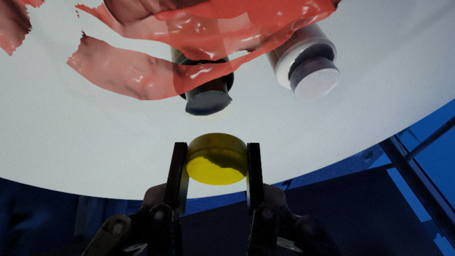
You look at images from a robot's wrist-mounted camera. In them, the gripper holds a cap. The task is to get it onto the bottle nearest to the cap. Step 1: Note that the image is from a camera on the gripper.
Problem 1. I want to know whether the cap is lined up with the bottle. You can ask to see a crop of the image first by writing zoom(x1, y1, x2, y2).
zoom(130, 40, 280, 190)
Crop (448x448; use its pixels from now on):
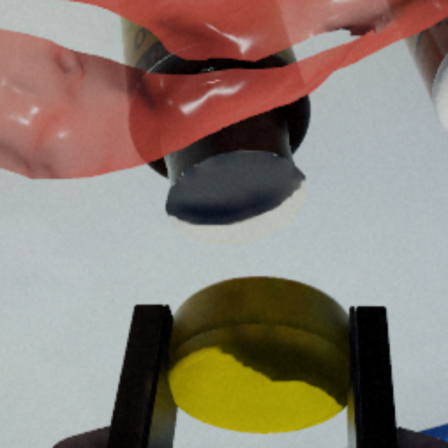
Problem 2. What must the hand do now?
Swing the cap's back end 12 degrees to the right and 7 degrees away from the viewer, pivoting on its leading end. Then slide it straight on.
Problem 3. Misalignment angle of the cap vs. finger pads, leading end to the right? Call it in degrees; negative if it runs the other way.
0
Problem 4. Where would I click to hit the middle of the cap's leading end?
[262, 332]
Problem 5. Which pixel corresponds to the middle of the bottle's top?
[238, 202]
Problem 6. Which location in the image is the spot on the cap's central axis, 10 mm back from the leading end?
[261, 371]
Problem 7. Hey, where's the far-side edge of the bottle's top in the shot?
[246, 243]
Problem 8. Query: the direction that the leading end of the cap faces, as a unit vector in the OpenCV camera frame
[0.01, -0.77, 0.64]
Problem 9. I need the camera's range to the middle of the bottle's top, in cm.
16.9 cm
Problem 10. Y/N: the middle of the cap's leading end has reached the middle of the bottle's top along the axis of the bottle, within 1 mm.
No
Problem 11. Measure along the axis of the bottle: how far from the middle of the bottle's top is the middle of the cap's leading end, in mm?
37.1 mm
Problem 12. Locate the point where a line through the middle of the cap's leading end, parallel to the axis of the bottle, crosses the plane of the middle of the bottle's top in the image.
[236, 203]
